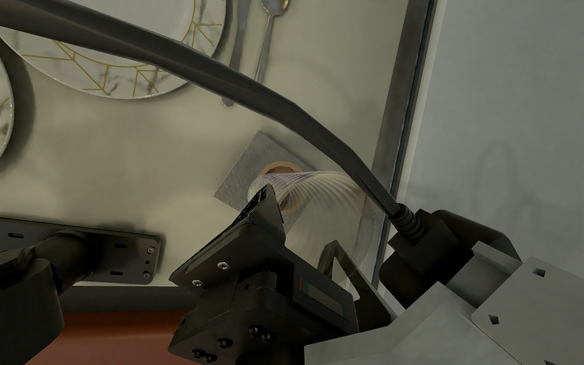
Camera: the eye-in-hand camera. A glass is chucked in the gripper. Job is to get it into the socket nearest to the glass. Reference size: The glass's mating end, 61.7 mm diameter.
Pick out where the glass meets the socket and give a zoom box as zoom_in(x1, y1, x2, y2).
zoom_in(180, 120, 360, 300)
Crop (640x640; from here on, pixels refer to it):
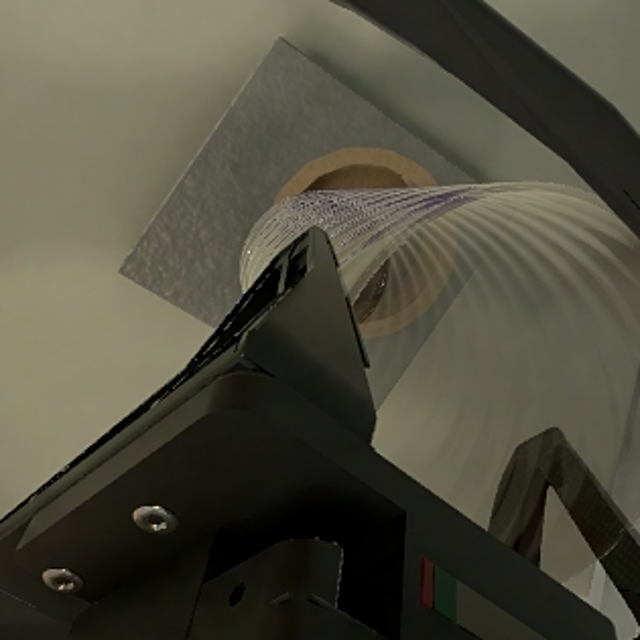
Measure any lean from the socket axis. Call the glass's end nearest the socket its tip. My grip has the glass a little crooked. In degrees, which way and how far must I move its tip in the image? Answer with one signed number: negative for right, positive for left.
-8.5°
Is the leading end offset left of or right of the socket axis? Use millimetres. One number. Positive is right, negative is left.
-18.8
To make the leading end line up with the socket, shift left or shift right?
Right
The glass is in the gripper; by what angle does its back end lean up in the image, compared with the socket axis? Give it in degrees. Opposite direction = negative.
2.5
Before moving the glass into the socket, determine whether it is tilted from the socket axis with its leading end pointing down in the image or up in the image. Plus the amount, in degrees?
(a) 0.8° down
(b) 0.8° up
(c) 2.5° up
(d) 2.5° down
d
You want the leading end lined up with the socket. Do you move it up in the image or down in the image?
Up
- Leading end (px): (316, 267)
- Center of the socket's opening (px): (362, 245)
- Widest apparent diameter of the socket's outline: 163 px
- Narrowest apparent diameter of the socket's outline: 156 px
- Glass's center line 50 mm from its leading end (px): (359, 294)
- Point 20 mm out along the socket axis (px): (372, 256)
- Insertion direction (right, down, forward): [-0.22, -0.17, 0.96]
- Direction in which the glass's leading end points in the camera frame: [-0.37, -0.12, 0.92]
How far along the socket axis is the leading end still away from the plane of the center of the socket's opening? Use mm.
Hard to tell at this size: about 0 to 22 mm. A closer look would settle it.
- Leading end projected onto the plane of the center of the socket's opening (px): (314, 262)
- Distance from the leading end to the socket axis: 19.7 mm
